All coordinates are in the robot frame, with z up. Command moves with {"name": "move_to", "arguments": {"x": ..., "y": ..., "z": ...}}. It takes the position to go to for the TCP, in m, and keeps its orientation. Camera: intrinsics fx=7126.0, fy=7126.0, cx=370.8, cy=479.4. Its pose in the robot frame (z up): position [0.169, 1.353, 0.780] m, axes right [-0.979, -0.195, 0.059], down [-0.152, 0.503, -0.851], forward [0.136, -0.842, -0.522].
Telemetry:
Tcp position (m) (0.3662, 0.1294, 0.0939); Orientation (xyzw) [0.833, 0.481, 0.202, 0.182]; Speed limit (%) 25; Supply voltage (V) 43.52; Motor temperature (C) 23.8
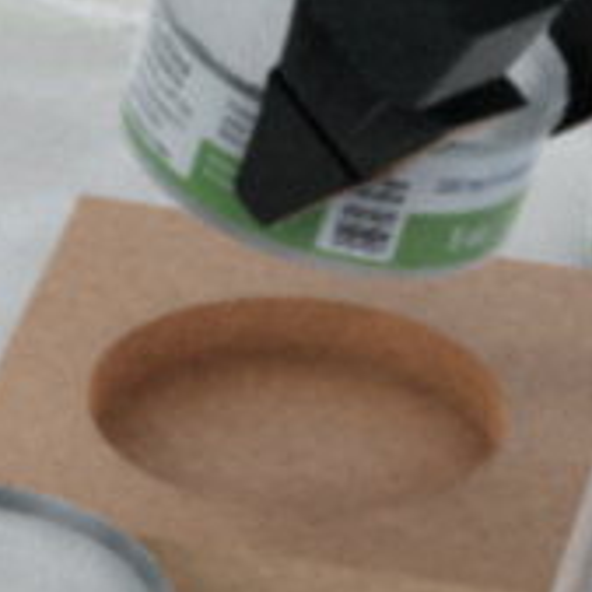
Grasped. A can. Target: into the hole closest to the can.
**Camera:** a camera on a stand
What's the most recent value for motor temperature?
23.8 C
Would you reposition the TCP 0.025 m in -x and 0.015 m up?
{"name": "move_to", "arguments": {"x": 0.3412, "y": 0.1294, "z": 0.1089}}
